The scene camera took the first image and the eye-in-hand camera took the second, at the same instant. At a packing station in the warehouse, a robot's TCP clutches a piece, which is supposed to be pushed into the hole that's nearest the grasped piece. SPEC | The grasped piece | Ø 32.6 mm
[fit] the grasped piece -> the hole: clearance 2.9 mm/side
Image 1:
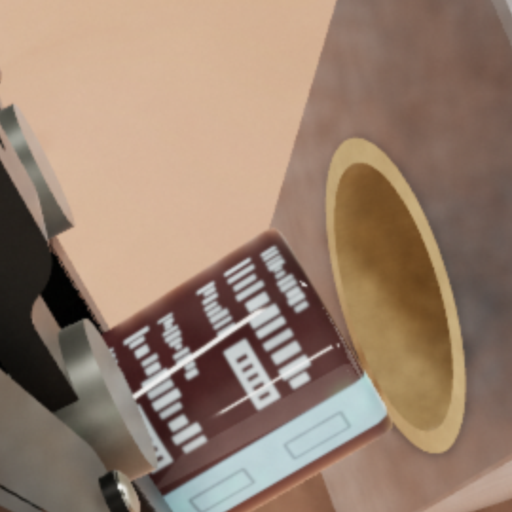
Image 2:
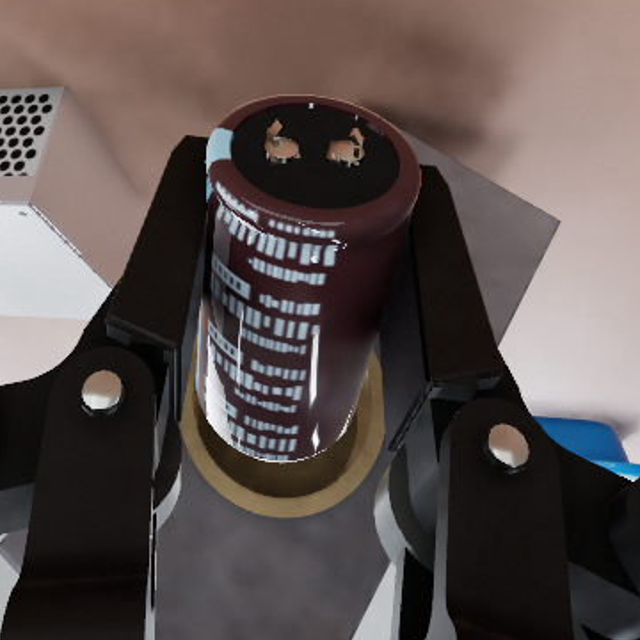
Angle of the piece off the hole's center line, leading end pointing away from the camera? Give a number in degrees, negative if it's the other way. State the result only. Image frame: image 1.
-16

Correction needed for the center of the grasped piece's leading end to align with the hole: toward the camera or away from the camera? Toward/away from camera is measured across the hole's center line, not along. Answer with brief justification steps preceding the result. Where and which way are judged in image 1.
Leading end at [337, 325], hole at [388, 300]
Gap along the axis ≈ 8.4 mm
Pushed straight in, it lands at [393, 307]
Its miss has a component of 3.3 px toward the camera
Scale that way ≈ 2.42 px/mm
Offset = 3.3 / 2.42 = 1.4 mm
Final answer: Away

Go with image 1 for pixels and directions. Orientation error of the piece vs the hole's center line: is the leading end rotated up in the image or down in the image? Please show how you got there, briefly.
Leading end at [337, 325]
20 mm back along its center line: [213, 400]
If it were straight, that would be at [200, 369]
The difference has a component of 34.6 px down in the image
At about 7.19 px/mm, that's 34.6 / 7.19 = 4.8 mm
Its tail end leans asin(4.8 / 20) = 14° that way, so its leading end points up in the image
Final answer: Up

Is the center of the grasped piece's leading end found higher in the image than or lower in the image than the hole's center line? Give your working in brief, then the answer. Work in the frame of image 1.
Leading end at [337, 325], hole at [388, 300]
Gap along the axis ≈ 8.4 mm
Pushed straight in, it lands at [393, 307]
Its miss has a component of 8.5 px down in the image
Scale that way ≈ 7.21 px/mm
Offset = 8.5 / 7.21 = 1.2 mm
Final answer: Lower
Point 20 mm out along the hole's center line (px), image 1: [253, 342]
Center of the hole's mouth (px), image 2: [282, 393]
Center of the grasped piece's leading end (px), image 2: [275, 384]
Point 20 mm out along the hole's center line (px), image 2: [288, 371]
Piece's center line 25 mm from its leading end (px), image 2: [289, 304]
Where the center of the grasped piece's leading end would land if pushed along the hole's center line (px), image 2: [274, 393]
